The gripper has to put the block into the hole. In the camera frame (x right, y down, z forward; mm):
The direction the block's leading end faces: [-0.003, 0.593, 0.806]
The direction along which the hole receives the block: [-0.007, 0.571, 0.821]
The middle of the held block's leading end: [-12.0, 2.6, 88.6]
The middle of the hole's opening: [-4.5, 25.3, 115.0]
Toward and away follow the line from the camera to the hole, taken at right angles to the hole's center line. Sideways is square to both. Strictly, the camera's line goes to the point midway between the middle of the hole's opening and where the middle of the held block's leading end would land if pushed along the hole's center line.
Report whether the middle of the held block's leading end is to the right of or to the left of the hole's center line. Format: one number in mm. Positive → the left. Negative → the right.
7.1
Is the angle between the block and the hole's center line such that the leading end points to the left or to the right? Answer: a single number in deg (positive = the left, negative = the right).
0
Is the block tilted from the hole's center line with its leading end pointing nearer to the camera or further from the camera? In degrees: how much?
2 deg nearer
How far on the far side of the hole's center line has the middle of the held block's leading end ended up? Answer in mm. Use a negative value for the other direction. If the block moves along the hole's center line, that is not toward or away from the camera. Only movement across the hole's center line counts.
4.7
